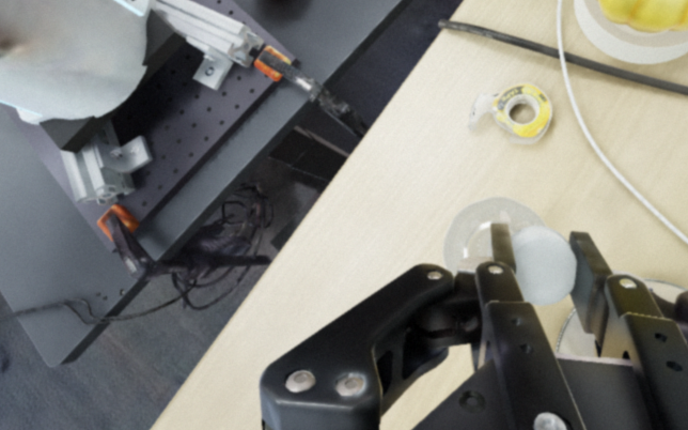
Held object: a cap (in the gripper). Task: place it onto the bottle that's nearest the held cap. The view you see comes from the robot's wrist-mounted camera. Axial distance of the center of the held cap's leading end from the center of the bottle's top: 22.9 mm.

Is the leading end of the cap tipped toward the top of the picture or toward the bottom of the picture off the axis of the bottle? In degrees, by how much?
Up, 14°
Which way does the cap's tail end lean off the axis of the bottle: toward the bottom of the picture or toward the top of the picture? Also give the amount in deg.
Down, 14°
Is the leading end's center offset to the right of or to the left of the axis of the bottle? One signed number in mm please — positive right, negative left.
17
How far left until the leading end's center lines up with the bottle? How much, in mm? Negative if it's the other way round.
17
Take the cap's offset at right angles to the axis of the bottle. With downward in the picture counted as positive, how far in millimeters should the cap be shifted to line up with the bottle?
-2 mm
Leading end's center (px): (537, 261)
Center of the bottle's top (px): (495, 253)
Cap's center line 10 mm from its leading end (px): (541, 269)
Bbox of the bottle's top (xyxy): [468, 226, 522, 282]
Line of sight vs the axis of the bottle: 2°
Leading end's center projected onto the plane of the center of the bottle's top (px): (533, 259)
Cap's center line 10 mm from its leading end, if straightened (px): (538, 262)
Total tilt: 15°
